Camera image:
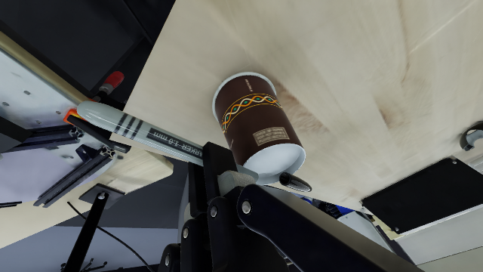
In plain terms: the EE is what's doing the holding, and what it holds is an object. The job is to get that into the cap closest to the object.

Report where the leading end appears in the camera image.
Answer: x=254, y=177
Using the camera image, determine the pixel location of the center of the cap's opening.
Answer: x=284, y=178
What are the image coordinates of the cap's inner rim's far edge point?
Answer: x=280, y=177
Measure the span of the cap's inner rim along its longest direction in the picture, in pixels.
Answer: 11
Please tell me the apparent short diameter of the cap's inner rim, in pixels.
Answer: 10
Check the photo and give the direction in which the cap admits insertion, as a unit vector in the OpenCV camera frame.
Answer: [0.71, 0.39, 0.58]
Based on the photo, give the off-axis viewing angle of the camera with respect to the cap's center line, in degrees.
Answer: 34
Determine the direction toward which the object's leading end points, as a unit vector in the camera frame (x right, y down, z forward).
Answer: [0.72, 0.42, 0.55]
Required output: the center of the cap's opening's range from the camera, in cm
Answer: 15.9 cm
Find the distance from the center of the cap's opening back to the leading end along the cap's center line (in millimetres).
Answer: 32.5
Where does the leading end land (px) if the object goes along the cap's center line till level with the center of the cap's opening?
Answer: x=277, y=185
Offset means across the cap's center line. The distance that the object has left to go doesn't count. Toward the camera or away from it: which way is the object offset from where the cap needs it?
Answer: Away
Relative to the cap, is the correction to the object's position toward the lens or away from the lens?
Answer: Toward the lens
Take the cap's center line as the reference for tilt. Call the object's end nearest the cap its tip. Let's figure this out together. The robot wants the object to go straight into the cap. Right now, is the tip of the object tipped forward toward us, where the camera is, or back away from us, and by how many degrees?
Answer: Forward toward us, 2 degrees.
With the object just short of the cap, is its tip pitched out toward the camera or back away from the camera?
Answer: Out toward the camera
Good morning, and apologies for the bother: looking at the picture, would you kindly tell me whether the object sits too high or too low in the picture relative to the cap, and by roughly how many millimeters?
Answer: Too low, by 8.5 mm
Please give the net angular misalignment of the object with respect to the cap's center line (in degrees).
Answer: 3
